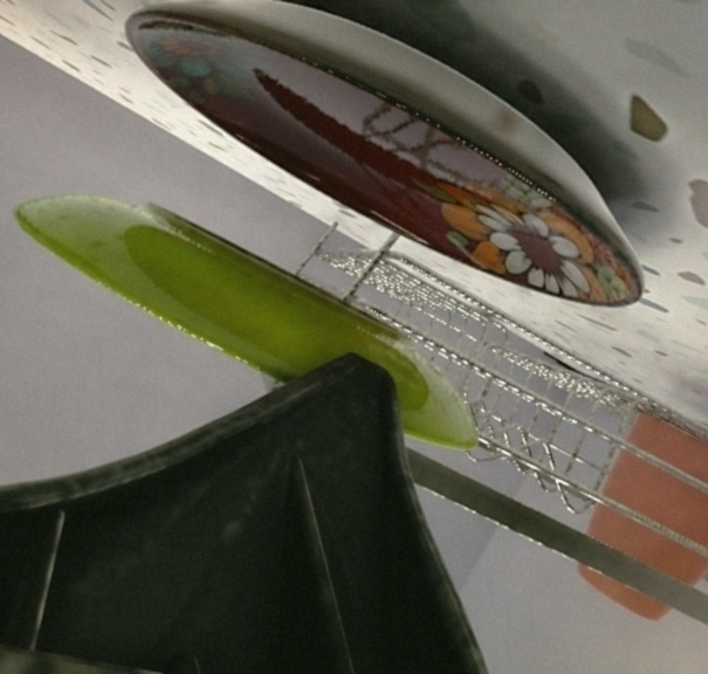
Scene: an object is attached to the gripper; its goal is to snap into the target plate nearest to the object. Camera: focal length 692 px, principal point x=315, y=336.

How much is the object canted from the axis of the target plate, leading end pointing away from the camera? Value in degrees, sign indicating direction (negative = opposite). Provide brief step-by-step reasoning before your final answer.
If it were straight, the object would be seen about 90° from end-on
It's seen about 91° from end-on
Its back end leans 91 - 90 = 1° away from the camera, so its leading end points towards the camera
Final answer: -1
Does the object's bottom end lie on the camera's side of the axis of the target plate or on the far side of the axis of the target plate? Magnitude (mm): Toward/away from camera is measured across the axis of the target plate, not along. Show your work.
Leading end at x=282, y=270, target plate at x=375, y=182
Gap along the axis ≈ 36.0 mm
Pushed straight in, it lands at x=337, y=166
Its miss has a component of 4.4 px away from the camera
Scale that way ≈ 0.59 px/mm
Offset = 4.4 / 0.59 = 7.5 mm
Final answer: 7.5 mm to the far side
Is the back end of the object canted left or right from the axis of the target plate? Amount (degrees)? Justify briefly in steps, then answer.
Leading end at x=282, y=270
10 mm back along its center line: x=268, y=299
If it were straight, that would be at x=268, y=299
The difference has a component of 0.2 px right
At about 3.23 px/mm, that's 0.2 / 3.23 = 0.1 mm
Its back end leans asin(0.1 / 10) = 1° that way, so its leading end points left
Final answer: 1 degree right
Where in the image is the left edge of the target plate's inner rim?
x=142, y=55
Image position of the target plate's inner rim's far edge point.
x=354, y=209
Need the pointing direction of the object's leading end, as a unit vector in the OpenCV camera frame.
[0.46, -0.88, -0.08]
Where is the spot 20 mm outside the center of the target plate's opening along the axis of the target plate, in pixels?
x=344, y=242
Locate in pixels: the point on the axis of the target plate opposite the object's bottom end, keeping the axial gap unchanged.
x=319, y=289
